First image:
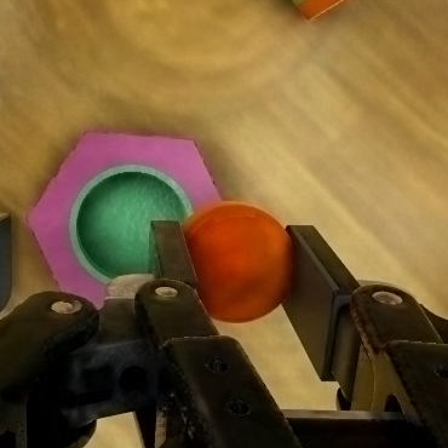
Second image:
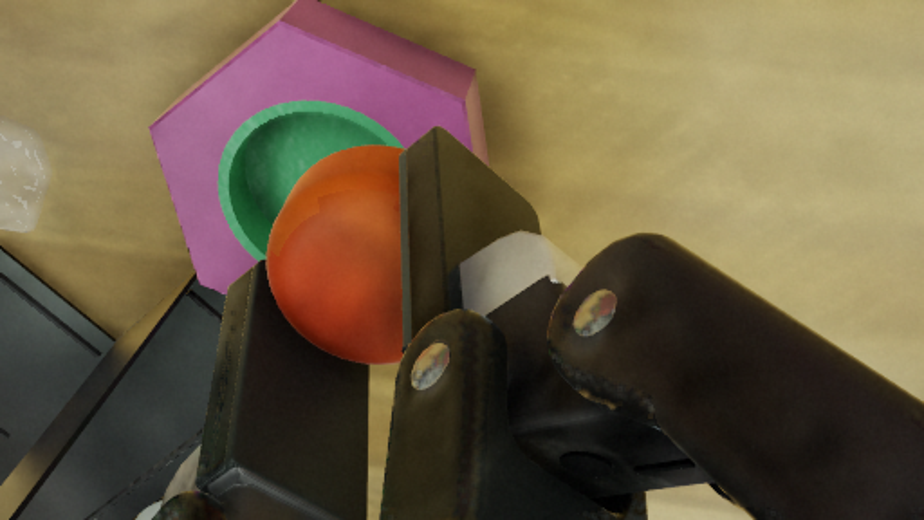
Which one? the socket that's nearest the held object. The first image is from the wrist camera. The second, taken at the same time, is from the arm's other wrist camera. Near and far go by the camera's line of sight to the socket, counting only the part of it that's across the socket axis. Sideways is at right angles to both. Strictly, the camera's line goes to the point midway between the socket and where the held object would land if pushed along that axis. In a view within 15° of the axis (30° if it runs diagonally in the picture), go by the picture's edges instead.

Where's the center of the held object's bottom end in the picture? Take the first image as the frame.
[227, 257]
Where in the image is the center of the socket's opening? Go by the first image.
[132, 227]
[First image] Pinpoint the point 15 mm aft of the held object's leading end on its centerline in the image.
[241, 268]
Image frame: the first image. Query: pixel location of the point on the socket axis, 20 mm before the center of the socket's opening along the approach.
[134, 236]
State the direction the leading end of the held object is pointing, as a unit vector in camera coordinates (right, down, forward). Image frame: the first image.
[-0.02, -0.07, 1.00]
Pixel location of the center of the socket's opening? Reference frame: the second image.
[321, 200]
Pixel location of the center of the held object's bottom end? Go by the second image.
[384, 237]
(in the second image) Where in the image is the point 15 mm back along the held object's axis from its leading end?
[366, 291]
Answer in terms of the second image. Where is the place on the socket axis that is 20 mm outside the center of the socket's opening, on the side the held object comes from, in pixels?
[291, 256]
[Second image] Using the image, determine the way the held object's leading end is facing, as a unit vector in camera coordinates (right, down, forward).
[0.09, -0.50, 0.86]
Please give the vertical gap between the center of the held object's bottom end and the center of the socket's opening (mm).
34.8 mm
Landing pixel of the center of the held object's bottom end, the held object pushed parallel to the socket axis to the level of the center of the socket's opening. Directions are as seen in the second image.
[423, 138]
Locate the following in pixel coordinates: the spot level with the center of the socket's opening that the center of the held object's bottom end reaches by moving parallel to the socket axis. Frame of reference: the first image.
[207, 237]
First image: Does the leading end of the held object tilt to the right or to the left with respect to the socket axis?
Left
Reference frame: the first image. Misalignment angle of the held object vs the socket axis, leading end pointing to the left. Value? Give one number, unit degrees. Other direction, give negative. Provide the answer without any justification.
+3
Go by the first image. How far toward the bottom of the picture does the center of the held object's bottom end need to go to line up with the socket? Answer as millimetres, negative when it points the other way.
-3.1
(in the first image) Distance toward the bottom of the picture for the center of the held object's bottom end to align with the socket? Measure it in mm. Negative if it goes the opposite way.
-3.1
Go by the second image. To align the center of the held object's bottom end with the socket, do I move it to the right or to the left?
Left
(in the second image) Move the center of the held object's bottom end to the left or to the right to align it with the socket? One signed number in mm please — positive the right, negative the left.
-11.6
